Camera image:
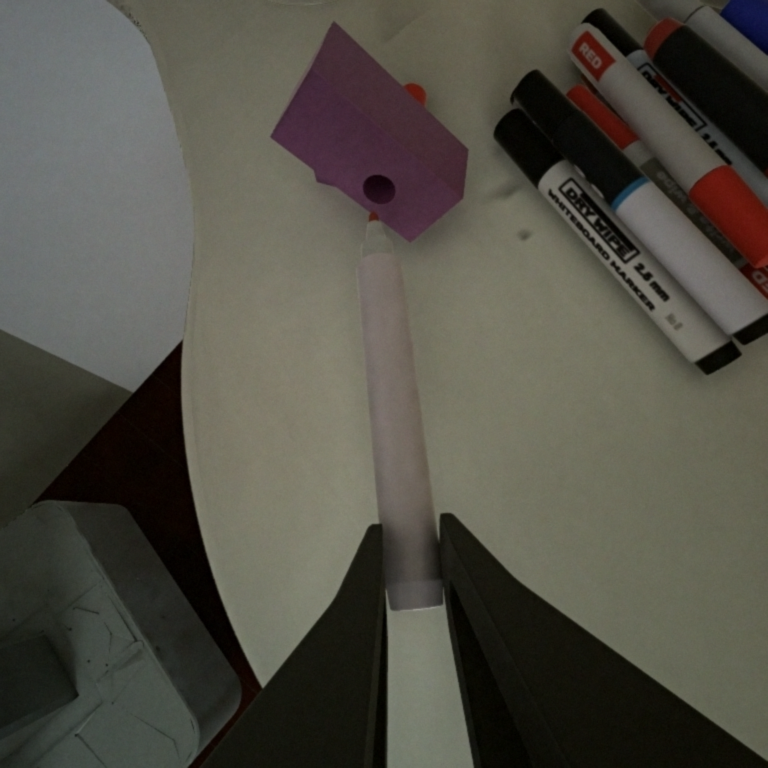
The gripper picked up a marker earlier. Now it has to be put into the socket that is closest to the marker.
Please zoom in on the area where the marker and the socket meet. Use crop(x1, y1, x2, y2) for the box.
crop(270, 130, 450, 310)
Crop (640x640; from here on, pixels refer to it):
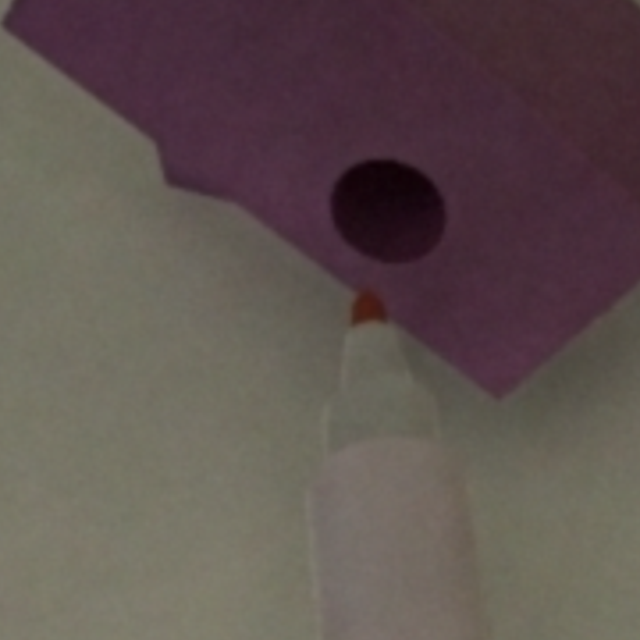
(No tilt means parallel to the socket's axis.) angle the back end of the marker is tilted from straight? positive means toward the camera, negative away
-4°
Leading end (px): (365, 292)
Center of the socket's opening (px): (388, 212)
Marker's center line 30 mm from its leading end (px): (394, 548)
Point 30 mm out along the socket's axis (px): (334, 419)
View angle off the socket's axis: 37°
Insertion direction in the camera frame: [0.16, -0.85, 0.50]
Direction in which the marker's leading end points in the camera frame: [-0.09, -0.91, 0.39]
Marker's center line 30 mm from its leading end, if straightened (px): (306, 518)
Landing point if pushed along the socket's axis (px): (388, 206)
